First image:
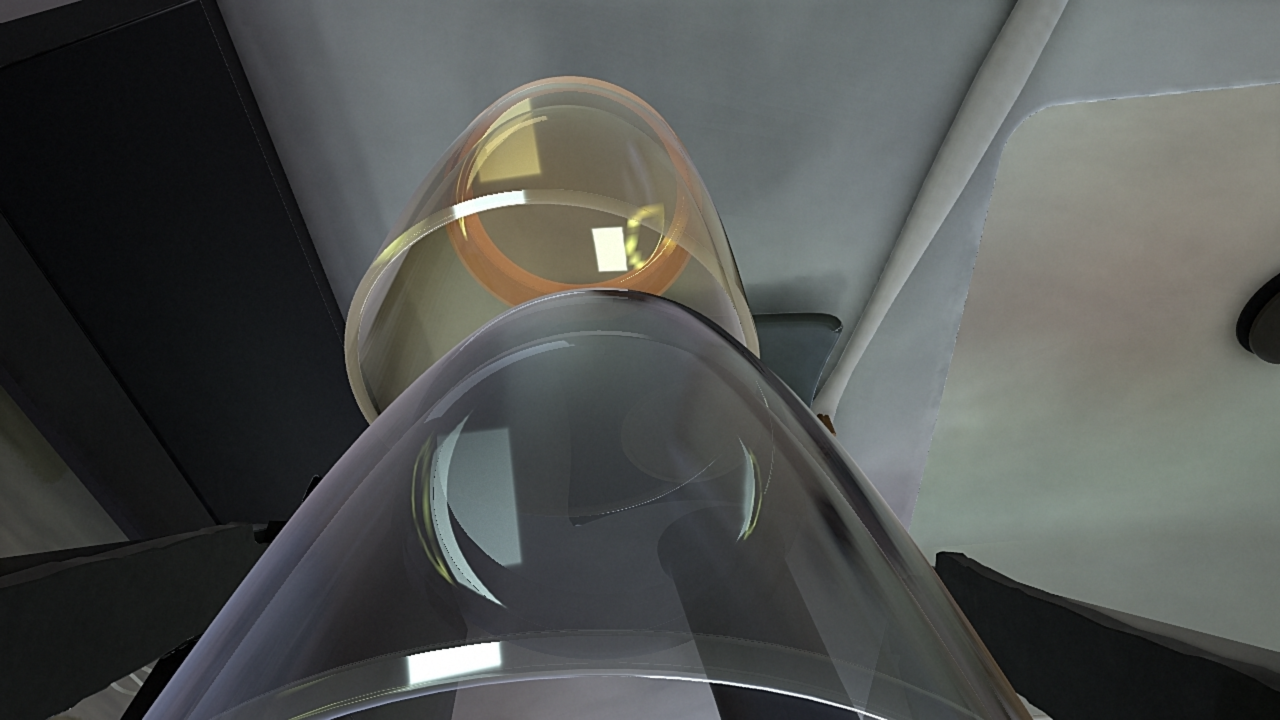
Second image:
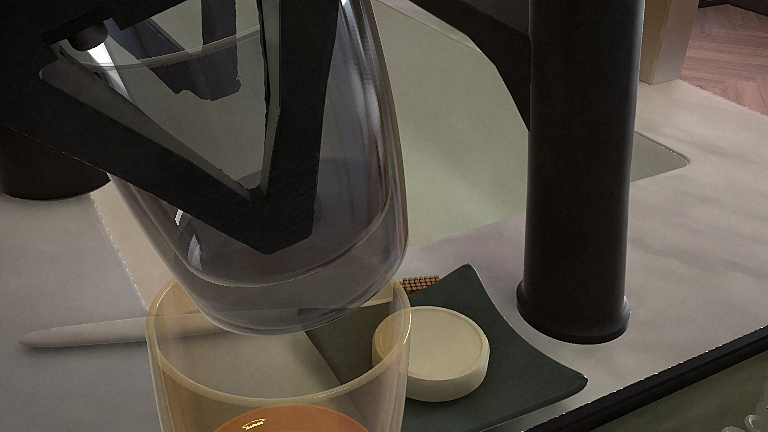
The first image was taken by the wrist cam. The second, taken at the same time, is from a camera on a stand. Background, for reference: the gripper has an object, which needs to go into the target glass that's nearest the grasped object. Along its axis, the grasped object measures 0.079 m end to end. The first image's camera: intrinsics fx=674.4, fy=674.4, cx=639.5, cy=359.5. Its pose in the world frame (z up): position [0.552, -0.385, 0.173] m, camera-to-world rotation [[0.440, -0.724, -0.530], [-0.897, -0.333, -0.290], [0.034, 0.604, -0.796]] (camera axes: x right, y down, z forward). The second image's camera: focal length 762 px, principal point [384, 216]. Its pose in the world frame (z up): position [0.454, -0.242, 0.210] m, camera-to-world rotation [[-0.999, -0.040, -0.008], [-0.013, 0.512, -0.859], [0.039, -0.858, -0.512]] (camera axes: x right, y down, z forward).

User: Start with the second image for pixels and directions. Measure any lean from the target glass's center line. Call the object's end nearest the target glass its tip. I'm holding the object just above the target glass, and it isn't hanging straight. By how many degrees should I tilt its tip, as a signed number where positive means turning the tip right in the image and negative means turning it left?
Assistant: -15.3°
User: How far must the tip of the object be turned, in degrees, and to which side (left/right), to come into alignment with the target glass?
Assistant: 15.3 degrees, left
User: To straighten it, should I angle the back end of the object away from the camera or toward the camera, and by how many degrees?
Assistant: Away from the camera, 4.5 degrees
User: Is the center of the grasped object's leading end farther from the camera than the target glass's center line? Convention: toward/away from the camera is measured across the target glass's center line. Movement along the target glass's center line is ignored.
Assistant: yes
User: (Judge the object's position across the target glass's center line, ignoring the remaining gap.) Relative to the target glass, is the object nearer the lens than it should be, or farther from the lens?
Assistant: Farther
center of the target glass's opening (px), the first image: [556, 384]
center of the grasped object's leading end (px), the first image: [602, 459]
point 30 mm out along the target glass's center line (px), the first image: [542, 520]
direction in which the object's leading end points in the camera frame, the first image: [-0.04, -0.36, 0.93]
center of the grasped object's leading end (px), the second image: [301, 257]
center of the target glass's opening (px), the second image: [280, 309]
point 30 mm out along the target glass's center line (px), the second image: [277, 214]
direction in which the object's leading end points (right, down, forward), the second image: [0.21, 0.78, 0.59]
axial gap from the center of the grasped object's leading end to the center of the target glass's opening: 10 mm
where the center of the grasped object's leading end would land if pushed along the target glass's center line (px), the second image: [301, 285]
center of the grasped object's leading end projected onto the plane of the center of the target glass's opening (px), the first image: [603, 421]
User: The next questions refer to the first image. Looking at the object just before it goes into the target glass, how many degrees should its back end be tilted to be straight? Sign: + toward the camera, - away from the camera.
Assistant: -15.9°
